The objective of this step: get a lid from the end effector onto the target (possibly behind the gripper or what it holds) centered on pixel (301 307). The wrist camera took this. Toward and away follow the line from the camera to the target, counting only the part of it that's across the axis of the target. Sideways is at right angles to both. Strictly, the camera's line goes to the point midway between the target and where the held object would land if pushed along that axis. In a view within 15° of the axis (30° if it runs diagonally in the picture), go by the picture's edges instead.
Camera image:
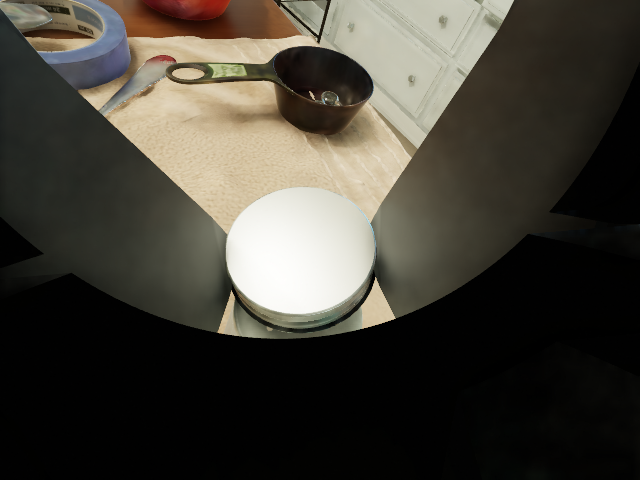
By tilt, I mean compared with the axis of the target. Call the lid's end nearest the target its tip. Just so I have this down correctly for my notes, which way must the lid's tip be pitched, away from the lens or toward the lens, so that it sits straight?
Toward
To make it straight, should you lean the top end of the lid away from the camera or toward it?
away
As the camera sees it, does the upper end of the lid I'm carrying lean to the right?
No
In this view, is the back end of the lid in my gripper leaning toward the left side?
Yes
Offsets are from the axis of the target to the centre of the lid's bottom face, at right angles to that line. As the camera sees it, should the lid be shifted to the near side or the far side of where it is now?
the near side
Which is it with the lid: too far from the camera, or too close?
Too far from the camera, 10.5 mm.
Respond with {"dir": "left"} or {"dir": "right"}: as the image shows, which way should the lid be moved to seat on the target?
{"dir": "right"}
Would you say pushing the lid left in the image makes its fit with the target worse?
Yes
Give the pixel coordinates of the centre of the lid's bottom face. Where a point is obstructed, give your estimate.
[302, 261]
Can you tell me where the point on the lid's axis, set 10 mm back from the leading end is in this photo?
[300, 243]
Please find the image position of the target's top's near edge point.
[273, 369]
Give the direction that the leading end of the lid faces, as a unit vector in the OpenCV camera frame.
[0.01, 0.54, 0.84]
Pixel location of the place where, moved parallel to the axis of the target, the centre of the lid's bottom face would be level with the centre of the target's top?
[298, 271]
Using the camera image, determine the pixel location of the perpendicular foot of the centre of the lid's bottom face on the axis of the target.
[305, 298]
